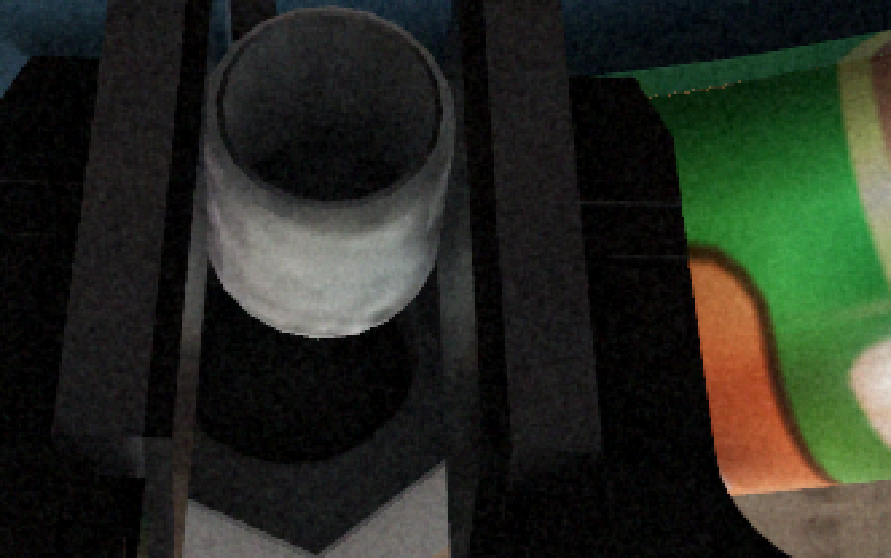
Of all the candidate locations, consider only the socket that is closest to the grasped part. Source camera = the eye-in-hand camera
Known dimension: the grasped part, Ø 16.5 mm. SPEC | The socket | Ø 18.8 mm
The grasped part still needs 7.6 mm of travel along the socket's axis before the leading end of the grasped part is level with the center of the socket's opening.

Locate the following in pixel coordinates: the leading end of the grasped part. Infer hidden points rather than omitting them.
(322, 238)

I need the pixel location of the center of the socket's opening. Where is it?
(291, 334)

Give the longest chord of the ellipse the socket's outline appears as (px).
261 px

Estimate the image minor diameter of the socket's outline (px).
249 px

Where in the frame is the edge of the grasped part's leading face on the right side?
(437, 243)

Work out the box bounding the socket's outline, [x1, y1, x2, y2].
[160, 212, 420, 463]

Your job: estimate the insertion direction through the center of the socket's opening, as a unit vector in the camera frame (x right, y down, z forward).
[-0.02, 0.48, 0.88]

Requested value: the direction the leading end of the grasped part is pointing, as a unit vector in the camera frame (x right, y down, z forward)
[-0.02, 0.56, 0.83]

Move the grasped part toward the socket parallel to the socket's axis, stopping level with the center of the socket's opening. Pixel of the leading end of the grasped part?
(319, 274)

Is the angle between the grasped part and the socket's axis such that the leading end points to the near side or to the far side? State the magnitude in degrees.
Near side, 5°

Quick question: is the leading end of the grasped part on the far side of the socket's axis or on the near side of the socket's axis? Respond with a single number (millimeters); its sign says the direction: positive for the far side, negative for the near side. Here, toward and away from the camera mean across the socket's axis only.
5

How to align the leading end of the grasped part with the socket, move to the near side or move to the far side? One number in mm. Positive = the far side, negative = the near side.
-5

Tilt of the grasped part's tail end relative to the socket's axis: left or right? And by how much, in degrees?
0°

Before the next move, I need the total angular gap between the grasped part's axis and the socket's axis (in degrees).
5°

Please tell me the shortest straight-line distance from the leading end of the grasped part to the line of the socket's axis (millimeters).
5 mm
